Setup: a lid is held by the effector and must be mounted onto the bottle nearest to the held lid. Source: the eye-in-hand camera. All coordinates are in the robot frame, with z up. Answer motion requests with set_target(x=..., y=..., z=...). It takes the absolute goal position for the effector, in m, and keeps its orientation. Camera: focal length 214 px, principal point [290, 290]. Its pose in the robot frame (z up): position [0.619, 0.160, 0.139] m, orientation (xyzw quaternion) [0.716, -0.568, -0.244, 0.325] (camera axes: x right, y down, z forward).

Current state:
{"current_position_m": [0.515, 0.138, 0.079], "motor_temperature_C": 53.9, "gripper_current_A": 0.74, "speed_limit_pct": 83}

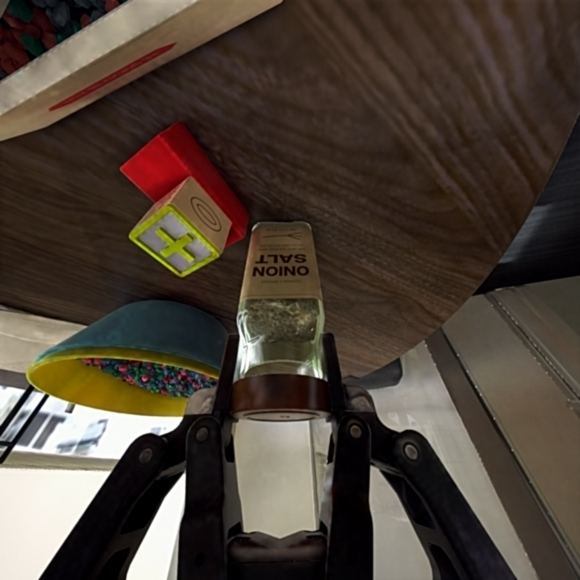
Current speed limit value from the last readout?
83%
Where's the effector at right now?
[0.515, 0.138, 0.079]
